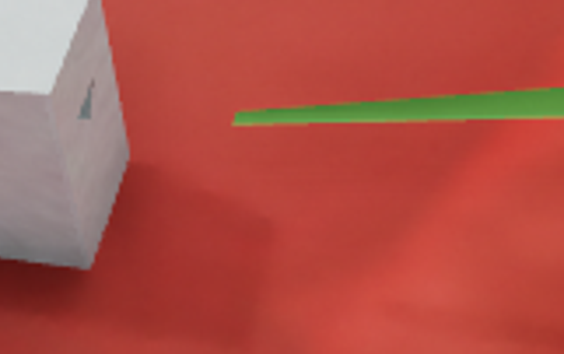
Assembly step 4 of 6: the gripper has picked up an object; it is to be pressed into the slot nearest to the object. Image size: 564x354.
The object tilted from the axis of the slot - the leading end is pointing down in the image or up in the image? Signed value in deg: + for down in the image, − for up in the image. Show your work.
Leading end at (234, 119)
20 mm back along its center line: (465, 109)
If it were straight, that would be at (466, 133)
The difference has a component of 23.8 px up in the image
At about 11.17 px/mm, that's 23.8 / 11.17 = 2.1 mm
Its rear end leans asin(2.1 / 20) = 6° that way, so its leading end points down in the image
So: +6
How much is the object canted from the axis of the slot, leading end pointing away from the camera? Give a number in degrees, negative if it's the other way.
+5
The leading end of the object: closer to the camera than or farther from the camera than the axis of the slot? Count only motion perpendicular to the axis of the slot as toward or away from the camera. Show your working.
Leading end at (234, 119), slot at (87, 108)
Gap along the axis ≈ 15.8 mm
Pushed straight in, it lands at (77, 110)
Its miss has a component of 10.2 px closer to the camera
Scale that way ≈ 2.81 px/mm
Offset = 10.2 / 2.81 = 3.6 mm
So: closer
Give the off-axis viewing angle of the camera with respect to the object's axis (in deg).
74°
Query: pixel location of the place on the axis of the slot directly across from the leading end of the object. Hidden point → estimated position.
(242, 118)
